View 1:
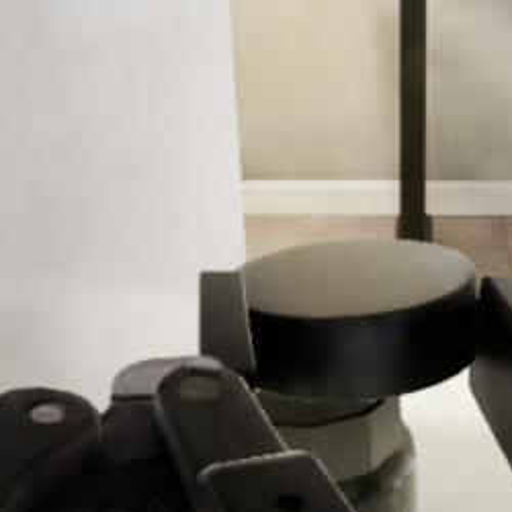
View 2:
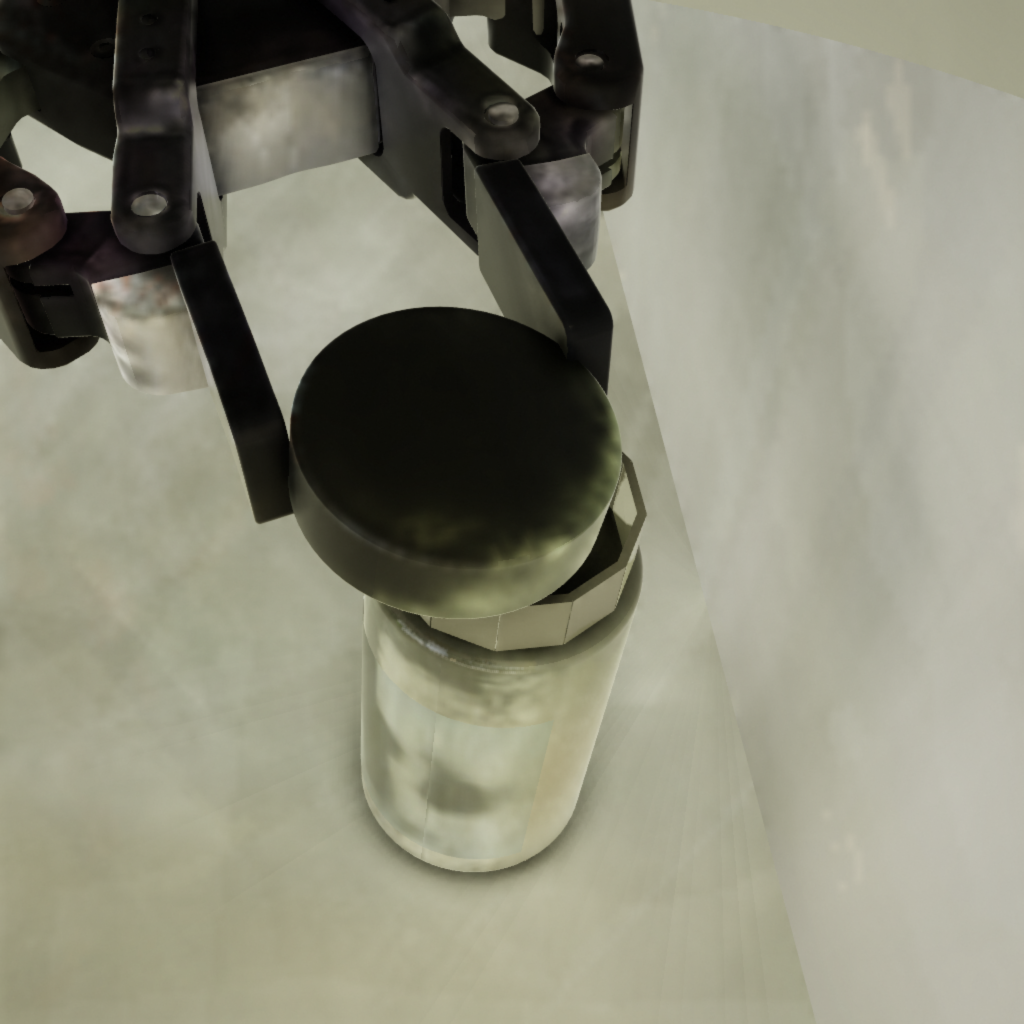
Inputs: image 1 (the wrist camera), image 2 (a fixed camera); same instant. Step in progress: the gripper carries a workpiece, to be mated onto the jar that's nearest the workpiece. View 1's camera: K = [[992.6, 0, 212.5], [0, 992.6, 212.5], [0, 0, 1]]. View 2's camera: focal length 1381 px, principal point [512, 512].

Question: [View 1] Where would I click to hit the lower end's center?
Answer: [351, 350]
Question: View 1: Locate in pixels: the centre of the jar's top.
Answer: [294, 373]
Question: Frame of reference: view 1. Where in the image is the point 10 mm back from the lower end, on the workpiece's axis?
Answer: [346, 297]
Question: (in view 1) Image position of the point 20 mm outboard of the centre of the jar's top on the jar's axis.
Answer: [289, 270]
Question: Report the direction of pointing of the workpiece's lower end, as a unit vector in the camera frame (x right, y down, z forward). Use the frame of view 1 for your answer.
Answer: [0.12, 0.96, 0.24]
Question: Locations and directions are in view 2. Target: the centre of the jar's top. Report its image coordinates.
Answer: [514, 496]
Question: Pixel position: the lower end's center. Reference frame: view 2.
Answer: [447, 487]
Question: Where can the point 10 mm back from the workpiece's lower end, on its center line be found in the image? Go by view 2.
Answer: [456, 445]
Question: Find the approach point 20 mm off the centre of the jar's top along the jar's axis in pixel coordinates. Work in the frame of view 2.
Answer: [528, 405]
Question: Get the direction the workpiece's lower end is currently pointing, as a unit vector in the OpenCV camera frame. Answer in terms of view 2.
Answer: [-0.16, 0.56, 0.82]
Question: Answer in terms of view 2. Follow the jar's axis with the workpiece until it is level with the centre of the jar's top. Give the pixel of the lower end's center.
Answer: [445, 506]
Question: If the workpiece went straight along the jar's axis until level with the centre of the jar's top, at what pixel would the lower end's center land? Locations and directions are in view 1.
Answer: [352, 372]
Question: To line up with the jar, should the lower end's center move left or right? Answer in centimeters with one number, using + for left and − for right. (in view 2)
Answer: -0.98
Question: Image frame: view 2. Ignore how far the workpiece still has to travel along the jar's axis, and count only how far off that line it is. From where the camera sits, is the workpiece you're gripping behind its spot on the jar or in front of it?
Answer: In front
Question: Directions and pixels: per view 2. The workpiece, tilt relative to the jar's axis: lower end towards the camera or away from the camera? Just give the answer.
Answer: Away
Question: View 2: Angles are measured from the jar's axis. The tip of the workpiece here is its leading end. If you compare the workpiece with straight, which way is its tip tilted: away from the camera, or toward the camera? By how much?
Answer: Away from the camera, 2.3 degrees
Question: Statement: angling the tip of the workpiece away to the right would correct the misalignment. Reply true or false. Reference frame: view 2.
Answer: true
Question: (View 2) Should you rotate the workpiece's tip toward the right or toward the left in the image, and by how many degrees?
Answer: Toward the right, 4.4°
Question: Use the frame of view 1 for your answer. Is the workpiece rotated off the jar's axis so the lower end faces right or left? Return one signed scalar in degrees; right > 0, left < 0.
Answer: 3.4
